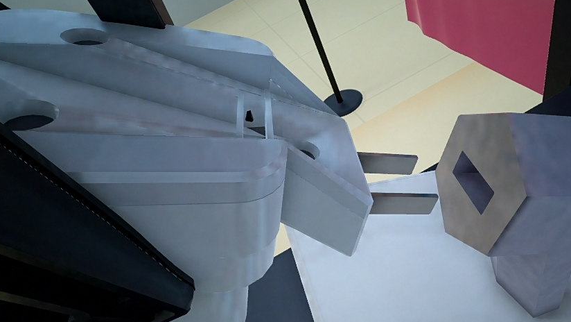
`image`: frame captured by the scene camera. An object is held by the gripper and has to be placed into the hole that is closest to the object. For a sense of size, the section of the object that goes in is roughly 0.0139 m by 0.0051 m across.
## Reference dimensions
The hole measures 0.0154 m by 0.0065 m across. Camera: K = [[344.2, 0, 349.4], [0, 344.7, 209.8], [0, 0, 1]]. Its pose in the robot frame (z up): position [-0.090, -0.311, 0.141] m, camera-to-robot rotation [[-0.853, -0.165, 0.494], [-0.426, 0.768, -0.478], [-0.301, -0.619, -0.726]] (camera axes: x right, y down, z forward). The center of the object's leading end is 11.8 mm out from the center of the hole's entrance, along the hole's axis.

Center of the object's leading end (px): (423, 183)
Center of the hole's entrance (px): (471, 181)
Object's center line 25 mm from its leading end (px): (309, 180)
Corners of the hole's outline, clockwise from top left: (462, 150), (494, 192), (481, 215), (452, 172)
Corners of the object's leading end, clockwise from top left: (417, 154), (439, 197), (430, 214), (409, 171)
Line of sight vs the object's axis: 61 deg
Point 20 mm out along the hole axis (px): (388, 181)
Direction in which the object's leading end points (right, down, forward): [0.96, 0.00, 0.29]
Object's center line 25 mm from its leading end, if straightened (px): (309, 183)
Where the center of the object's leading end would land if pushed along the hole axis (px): (470, 183)
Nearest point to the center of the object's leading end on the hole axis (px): (424, 181)

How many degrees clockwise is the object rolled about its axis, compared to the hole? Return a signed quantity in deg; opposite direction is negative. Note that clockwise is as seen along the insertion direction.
+3

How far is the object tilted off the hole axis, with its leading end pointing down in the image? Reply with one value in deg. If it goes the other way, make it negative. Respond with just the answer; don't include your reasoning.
+1

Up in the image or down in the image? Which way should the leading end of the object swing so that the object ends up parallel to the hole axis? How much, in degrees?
1 deg up

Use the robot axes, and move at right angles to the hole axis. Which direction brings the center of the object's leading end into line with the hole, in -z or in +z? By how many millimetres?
0.5 mm +z

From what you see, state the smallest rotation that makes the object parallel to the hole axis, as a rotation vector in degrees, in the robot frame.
[-1, 1, 0]

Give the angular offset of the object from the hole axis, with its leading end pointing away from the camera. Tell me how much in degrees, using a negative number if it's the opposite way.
+1

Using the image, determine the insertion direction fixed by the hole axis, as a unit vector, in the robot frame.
[-0.69, -0.55, -0.47]

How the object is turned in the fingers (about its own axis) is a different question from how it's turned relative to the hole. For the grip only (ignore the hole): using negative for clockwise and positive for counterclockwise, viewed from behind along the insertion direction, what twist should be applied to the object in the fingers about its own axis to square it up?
-6°

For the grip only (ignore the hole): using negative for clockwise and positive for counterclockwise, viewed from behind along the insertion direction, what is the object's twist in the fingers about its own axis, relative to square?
6°

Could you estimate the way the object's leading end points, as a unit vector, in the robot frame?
[-0.68, -0.54, -0.50]

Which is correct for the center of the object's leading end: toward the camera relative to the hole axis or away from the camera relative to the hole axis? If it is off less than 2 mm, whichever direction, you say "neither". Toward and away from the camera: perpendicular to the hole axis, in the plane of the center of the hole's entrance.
neither
